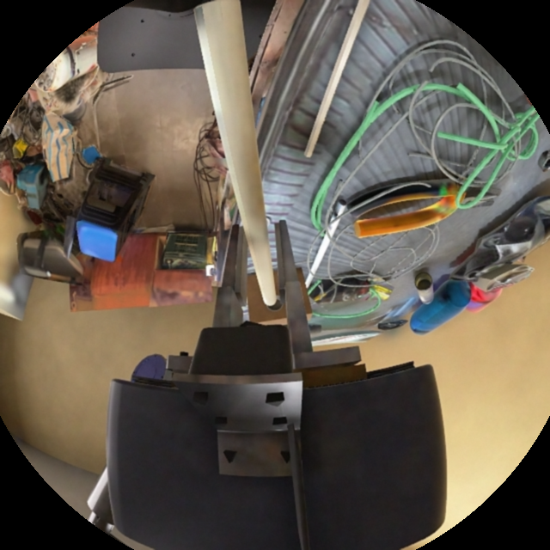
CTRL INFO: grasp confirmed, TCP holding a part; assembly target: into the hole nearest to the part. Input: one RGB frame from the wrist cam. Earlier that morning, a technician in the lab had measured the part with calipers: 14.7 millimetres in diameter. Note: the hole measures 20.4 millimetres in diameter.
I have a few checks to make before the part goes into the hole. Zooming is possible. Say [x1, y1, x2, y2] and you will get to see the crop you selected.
[220, 250, 320, 350]
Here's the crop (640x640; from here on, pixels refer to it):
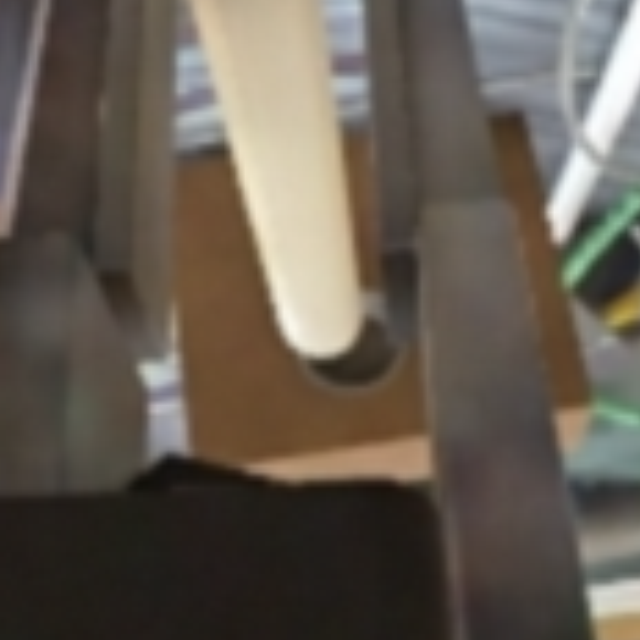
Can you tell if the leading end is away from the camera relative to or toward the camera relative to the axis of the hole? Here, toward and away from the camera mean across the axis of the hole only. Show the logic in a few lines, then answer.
Leading end at (321, 320), hole at (351, 339)
Gap along the axis ≈ 24.8 mm
Pushed straight in, it lands at (330, 362)
Its miss has a component of 19.5 px toward the camera
Scale that way ≈ 4.68 px/mm
Offset = 19.5 / 4.68 = 4.2 mm
Answer: Toward
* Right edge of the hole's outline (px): (402, 330)
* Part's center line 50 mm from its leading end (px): (298, 205)
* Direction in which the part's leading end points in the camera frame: [0.05, 0.45, 0.89]
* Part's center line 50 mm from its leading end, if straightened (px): (299, 204)
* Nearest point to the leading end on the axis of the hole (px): (344, 294)
